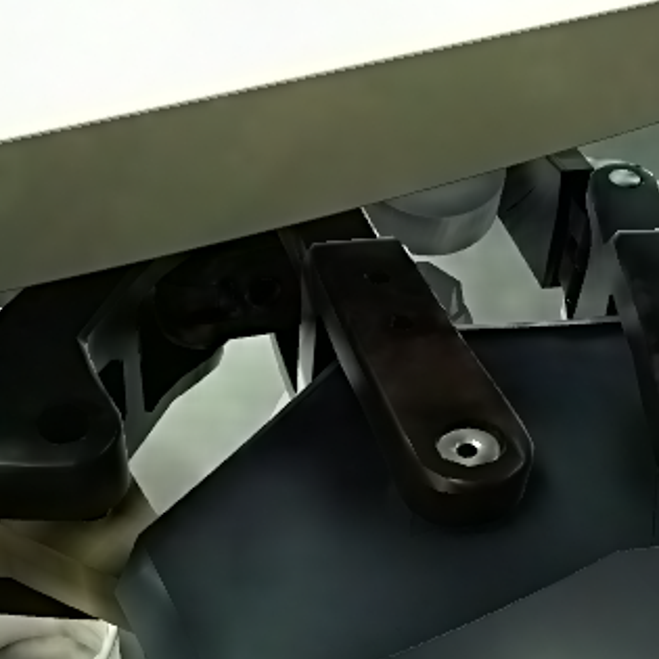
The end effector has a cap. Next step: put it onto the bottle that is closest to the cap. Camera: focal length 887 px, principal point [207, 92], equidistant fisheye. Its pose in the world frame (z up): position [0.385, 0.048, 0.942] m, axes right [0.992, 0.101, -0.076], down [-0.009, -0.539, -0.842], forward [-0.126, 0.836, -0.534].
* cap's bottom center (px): [424, 197]
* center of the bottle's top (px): [411, 297]
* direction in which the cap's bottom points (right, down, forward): [0.07, 0.73, 0.68]
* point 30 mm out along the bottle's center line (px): [422, 179]
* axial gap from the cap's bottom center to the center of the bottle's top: 22 mm
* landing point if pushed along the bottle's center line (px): [415, 282]
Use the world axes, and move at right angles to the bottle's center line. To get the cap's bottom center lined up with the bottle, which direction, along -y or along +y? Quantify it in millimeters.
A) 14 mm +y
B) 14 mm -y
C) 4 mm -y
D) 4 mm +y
C
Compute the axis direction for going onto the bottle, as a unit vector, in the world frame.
[0.00, 0.00, -1.00]
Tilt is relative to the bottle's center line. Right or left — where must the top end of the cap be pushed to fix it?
It must be pushed to the left.
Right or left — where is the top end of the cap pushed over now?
It is pushed over to the right.
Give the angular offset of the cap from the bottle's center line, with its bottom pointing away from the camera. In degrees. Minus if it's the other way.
10
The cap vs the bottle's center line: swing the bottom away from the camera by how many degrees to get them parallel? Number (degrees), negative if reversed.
-10
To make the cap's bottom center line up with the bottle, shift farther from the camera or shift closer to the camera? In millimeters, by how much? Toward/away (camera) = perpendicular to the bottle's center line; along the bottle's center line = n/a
4 mm closer
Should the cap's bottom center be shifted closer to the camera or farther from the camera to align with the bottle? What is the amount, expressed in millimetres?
4 mm closer
